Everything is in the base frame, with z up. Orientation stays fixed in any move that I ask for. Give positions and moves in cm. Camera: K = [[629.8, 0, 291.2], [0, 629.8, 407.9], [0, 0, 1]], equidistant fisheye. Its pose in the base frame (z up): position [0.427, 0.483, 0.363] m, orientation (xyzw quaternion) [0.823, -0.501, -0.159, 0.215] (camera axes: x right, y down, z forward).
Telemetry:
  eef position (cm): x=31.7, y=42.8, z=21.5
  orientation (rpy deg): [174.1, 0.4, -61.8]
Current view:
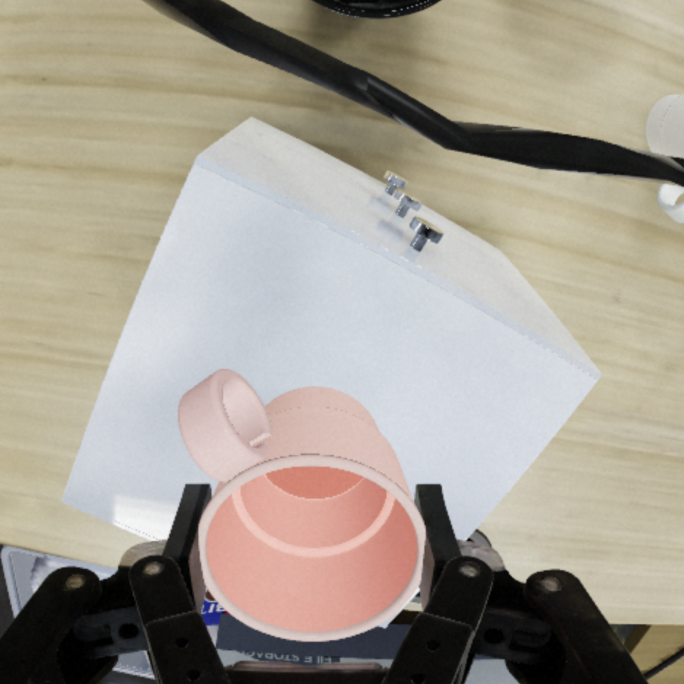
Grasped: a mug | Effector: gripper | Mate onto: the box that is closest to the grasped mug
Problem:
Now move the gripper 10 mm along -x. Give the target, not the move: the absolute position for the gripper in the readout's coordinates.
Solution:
x=30.7, y=42.8, z=21.5

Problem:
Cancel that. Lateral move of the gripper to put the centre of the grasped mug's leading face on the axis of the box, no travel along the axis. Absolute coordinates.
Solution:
x=30.7, y=42.4, z=21.5
